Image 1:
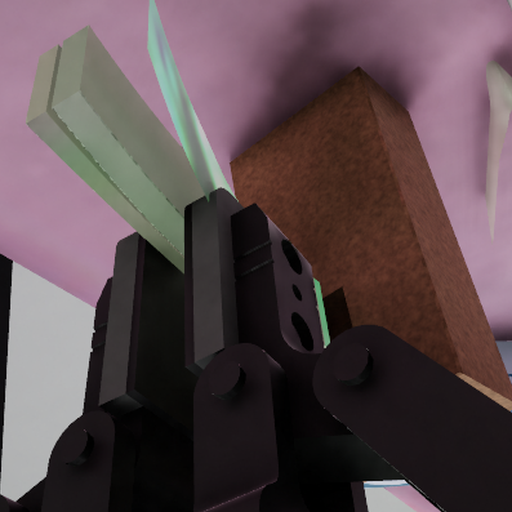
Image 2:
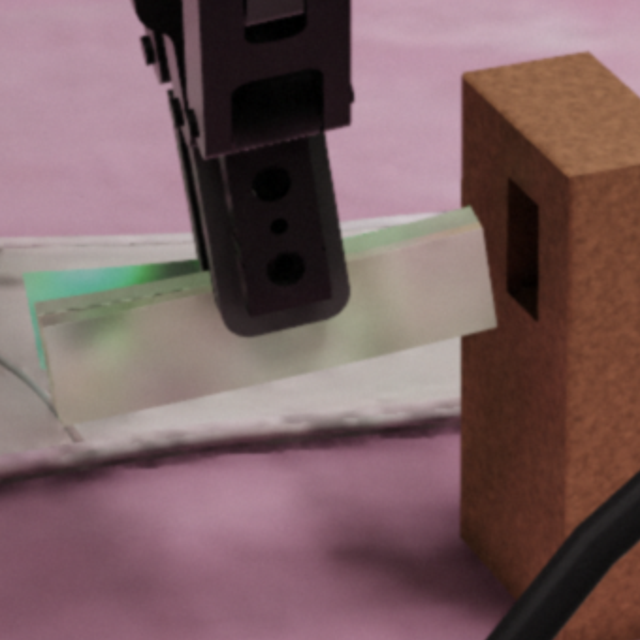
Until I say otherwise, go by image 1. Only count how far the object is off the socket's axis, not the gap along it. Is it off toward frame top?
Yes
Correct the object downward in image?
Yes
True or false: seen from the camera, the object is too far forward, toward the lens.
False
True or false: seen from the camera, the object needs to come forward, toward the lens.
True
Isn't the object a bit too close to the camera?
No
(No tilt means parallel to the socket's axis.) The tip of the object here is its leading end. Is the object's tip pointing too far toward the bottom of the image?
Yes
